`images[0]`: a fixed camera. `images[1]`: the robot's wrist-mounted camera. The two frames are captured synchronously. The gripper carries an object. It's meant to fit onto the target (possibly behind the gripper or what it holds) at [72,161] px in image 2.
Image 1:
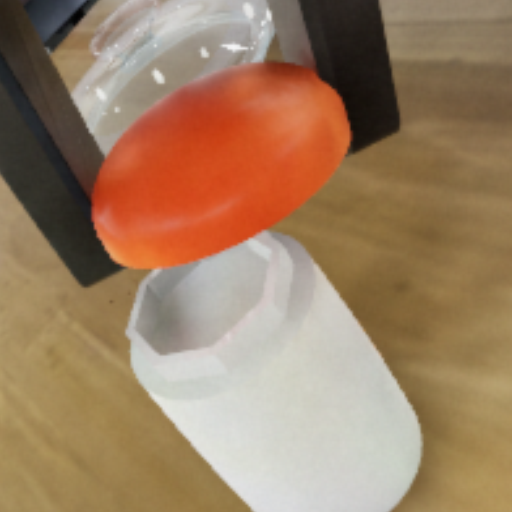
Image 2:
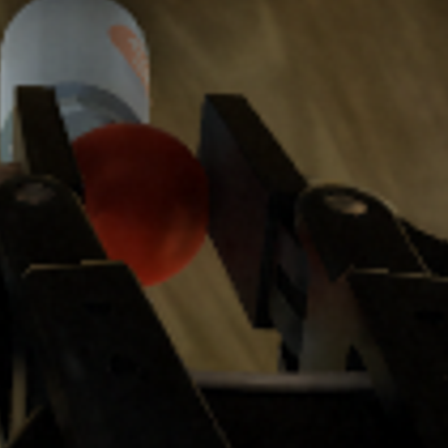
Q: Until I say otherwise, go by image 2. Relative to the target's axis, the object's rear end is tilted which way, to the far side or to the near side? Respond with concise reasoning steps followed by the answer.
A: Leading end at (124, 200)
10 mm back along its center line: (135, 224)
If it were straight, that would be at (127, 233)
The difference has a component of 8.6 px to the near side
At about 5.2 px/mm, that's 8.6 / 5.2 = 1.7 mm
Its rear end leans asin(1.7 / 10) = 10° that way, so its leading end points to the far side
=> Near side
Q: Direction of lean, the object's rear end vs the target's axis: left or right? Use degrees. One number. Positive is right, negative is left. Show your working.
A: Leading end at (124, 200)
10 mm back along its center line: (135, 224)
If it were straight, that would be at (127, 233)
The difference has a component of 8.4 px right
At about 6.1 px/mm, that's 8.4 / 6.1 = 1.4 mm
Its rear end leans asin(1.4 / 10) = 8° that way, so its leading end points left
=> +8
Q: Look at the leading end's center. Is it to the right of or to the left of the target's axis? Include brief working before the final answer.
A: Leading end at (124, 200), target at (72, 161)
Gap along the axis ≈ 11.4 mm
Pushed straight on, it lands at (122, 167)
Its miss has a component of 49.2 px right
Scale that way ≈ 5.37 px/mm
Offset = 49.2 / 5.37 = 9.2 mm
=> Right
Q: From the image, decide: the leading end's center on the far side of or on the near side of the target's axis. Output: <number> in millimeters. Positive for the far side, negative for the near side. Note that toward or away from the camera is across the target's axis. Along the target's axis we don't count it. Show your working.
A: Image 2: leading end at (124, 200), target at (72, 161)
Image 1: leading end at (220, 188), target at (199, 291)
Let g be the gap along the axis, d the offset away from image 2's camera, and s the offset to the right in image 2
s ≈ 9.2 mm
In image 2 it looks 6.5 mm out along the axis: 0.5 g + 0.87 d - 0.04 s = 6.5
In image 1 it looks 7.4 mm out along the axis: 0.79 g - 0.6 d - 0.09 s = 7.4
Solving: g = 11.4 mm, d = 1.3 mm
=> +1.3
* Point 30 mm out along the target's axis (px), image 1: (49, 98)
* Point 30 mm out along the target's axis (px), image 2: (71, 257)
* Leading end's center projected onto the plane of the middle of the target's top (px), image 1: (262, 256)
